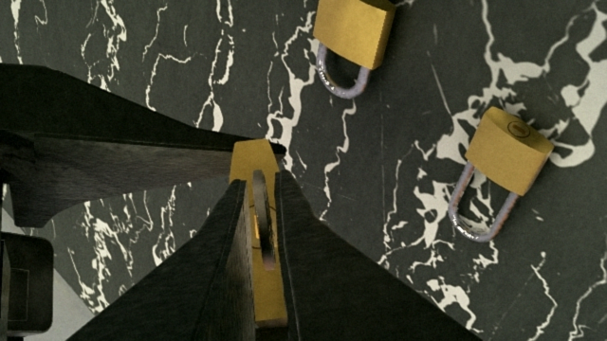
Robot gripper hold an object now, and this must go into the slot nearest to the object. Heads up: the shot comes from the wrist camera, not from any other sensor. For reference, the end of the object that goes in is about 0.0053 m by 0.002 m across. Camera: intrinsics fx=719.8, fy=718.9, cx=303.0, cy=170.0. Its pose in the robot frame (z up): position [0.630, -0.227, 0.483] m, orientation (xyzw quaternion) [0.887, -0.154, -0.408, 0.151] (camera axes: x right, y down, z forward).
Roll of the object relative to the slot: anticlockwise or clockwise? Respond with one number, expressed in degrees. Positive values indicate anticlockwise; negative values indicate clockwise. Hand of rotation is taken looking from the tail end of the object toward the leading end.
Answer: 2

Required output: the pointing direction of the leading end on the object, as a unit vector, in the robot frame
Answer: [-0.78, -0.33, -0.53]

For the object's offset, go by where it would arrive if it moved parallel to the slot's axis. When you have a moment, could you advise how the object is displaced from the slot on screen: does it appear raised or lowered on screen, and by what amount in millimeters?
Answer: Lowered, 5.8 mm

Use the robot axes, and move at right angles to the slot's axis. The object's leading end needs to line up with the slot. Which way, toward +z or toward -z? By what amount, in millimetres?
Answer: 0.6 mm -z

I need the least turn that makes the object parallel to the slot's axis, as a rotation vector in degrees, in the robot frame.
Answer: [-4, 2, 4]

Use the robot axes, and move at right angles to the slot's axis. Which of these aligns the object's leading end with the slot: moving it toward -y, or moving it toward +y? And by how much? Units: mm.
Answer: 6.4 mm +y

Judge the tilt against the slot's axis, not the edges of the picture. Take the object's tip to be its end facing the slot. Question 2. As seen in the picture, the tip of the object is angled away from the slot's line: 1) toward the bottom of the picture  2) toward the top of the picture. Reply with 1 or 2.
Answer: 2

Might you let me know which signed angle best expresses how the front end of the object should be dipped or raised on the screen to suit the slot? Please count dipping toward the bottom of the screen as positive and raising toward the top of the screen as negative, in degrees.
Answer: +6°

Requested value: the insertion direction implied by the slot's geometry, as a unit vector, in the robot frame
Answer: [-0.77, -0.42, -0.49]

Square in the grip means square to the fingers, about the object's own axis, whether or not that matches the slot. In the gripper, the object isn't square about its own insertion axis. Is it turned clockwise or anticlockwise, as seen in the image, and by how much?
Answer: anticlockwise, 5°

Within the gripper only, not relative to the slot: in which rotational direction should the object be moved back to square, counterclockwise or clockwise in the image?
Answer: Clockwise
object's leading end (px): (272, 239)
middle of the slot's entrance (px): (259, 226)
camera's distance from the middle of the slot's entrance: 18.4 cm
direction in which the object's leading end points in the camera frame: [0.01, 0.20, 0.98]

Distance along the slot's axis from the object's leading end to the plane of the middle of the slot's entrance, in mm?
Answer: Can't tell exactly from nearly end-on: probably 8 to 28 mm. A look from the side would help.
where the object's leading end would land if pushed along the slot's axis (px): (275, 248)
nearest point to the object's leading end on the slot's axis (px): (256, 216)
